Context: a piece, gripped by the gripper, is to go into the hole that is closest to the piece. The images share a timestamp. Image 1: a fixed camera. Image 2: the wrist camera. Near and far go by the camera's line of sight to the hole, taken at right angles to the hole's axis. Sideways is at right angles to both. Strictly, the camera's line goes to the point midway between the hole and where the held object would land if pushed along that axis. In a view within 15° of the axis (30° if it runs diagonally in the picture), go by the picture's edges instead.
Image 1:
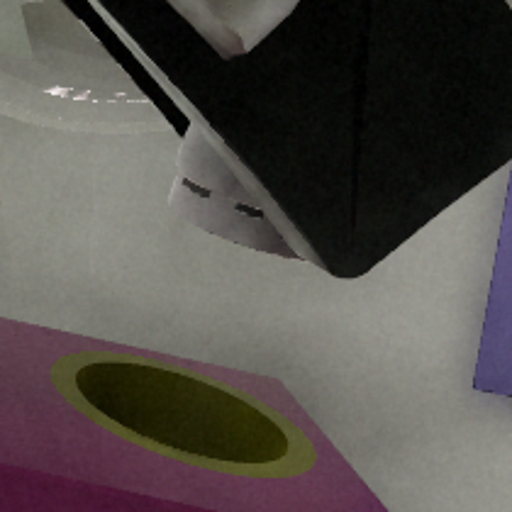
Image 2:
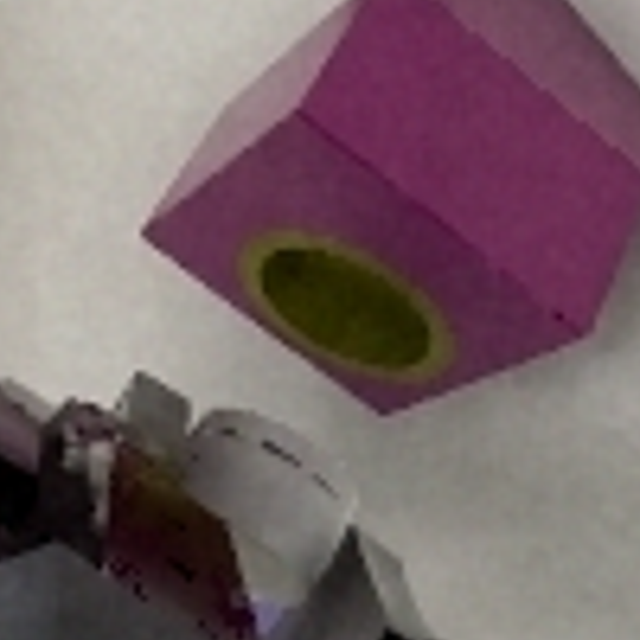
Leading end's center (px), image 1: x=268, y=229
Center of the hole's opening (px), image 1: x=179, y=408
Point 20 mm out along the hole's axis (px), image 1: x=254, y=233
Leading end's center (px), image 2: x=276, y=461
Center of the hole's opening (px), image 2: x=343, y=310
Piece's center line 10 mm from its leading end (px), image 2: x=236, y=530
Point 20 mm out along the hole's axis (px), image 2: x=268, y=444
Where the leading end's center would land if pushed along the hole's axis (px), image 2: x=351, y=327
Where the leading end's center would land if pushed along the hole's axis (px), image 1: x=193, y=403

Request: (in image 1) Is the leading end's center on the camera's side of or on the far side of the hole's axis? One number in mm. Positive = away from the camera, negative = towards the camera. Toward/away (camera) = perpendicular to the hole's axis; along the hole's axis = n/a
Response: 3

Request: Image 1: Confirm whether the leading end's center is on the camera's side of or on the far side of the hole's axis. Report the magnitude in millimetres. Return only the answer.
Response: Far side, 3 mm

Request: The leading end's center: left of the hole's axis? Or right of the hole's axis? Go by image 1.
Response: Right

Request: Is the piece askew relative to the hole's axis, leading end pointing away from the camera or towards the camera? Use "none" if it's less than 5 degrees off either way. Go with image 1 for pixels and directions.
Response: none
